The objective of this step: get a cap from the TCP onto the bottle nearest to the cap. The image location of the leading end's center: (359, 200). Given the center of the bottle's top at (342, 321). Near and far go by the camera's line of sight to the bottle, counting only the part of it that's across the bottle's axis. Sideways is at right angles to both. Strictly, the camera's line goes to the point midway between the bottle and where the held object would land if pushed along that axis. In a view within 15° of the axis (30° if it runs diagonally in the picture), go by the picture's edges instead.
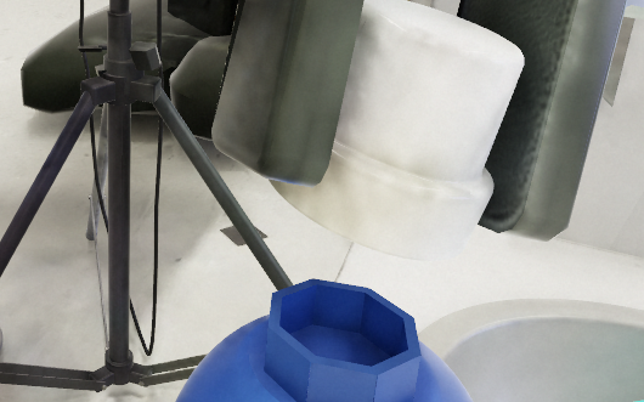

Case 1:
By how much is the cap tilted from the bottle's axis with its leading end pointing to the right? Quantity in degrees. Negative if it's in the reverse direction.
-14
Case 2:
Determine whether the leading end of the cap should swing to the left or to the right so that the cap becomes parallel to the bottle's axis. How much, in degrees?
Right, 14°
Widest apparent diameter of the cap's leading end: 220 px
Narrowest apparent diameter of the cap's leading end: 77 px
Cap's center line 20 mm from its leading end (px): (424, 50)
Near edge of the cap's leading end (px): (355, 245)
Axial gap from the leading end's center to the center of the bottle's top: 18 mm
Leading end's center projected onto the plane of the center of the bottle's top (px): (342, 322)
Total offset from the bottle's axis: 0 mm
